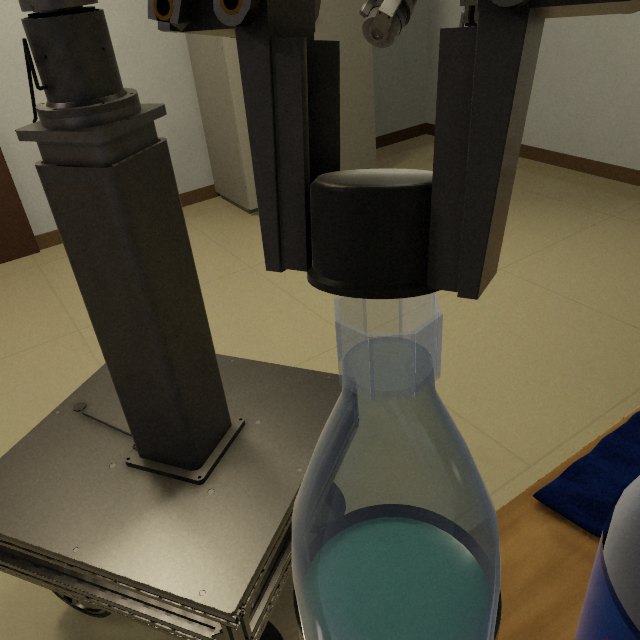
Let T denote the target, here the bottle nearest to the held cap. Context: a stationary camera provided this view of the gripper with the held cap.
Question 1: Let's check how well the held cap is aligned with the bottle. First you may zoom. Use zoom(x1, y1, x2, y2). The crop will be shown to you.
zoom(230, 120, 480, 370)
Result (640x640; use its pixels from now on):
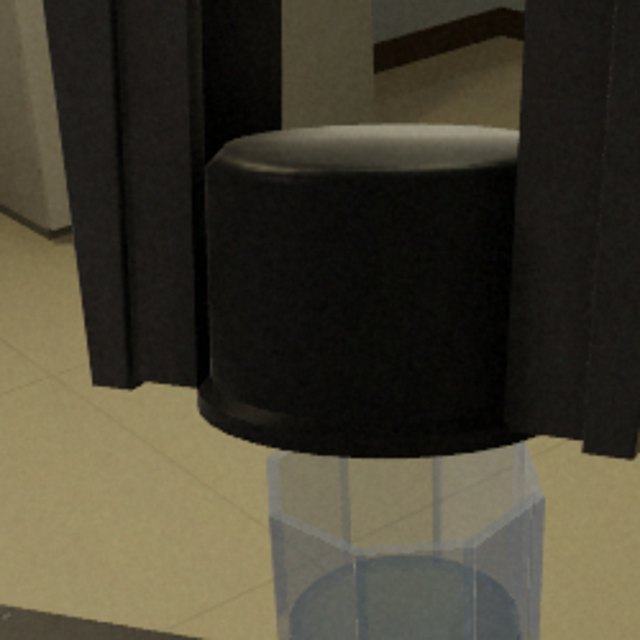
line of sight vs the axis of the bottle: 59°
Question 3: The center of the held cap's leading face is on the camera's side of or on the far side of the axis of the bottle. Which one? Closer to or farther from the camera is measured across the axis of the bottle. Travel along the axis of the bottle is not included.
camera's side
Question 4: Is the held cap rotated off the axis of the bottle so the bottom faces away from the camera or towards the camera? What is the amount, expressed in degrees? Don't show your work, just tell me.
towards, 12°
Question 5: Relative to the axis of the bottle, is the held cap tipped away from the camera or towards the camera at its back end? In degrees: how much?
away, 12°
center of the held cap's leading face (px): [381, 400]
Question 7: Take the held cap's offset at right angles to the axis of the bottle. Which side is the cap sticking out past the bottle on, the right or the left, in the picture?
left
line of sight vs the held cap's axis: 74°
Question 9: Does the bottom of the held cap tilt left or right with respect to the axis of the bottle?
left
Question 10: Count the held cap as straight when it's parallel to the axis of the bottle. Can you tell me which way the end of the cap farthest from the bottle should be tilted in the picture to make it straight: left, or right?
Left
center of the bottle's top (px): [401, 475]
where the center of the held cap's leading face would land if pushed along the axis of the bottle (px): [385, 493]
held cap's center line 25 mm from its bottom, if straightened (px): [372, 166]
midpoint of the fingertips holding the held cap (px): [382, 374]
